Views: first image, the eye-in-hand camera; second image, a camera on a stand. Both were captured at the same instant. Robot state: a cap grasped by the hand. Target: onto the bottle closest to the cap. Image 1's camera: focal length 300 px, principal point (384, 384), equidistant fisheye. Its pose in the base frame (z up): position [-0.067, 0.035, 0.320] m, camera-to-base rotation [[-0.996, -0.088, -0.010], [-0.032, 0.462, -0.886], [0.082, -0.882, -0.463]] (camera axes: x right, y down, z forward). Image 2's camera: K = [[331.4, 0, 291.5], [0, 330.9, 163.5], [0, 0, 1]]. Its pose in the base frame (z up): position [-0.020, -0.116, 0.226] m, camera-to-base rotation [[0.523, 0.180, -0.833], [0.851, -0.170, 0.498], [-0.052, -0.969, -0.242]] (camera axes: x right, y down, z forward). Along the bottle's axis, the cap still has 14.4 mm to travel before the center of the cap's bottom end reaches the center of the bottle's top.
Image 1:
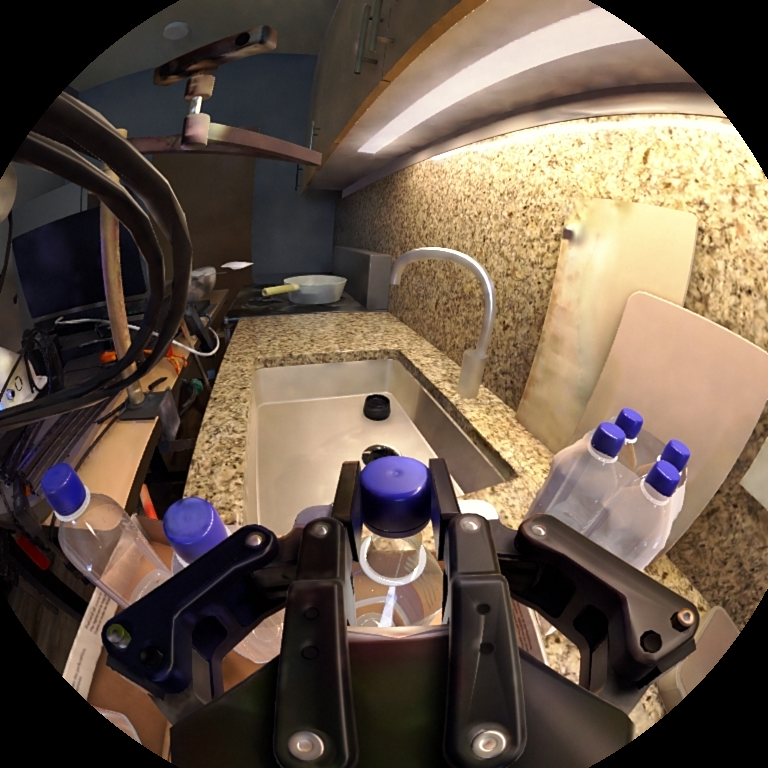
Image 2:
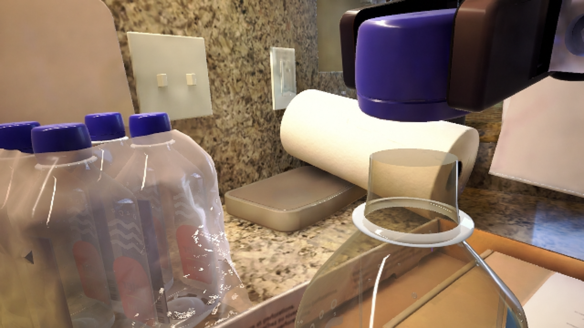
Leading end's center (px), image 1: (396, 514)
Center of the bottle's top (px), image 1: (397, 536)
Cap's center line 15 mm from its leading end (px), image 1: (395, 487)
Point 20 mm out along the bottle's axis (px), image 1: (402, 509)
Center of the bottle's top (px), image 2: (411, 156)
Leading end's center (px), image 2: (415, 104)
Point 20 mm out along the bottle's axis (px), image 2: (414, 82)
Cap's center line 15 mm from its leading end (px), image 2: (418, 44)
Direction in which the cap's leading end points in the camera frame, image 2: [0.11, 0.90, 0.42]
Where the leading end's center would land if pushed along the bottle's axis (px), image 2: (413, 158)
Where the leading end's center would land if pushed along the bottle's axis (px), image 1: (392, 533)
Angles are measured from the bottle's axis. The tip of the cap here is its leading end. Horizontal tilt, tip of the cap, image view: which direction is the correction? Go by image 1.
Left
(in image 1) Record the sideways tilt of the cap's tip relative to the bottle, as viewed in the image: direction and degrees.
Right, 8°
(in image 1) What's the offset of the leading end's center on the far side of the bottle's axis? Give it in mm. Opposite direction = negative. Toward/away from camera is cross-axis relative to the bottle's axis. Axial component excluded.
1.5
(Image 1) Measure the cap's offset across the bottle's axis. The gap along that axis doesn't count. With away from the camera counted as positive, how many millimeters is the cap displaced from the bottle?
1.5 mm
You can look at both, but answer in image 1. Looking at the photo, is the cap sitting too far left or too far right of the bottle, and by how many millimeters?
Too far left, 2.3 mm
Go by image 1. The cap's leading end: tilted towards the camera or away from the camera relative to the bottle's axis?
Towards
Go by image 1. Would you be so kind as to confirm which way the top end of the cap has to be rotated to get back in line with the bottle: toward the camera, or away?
Toward
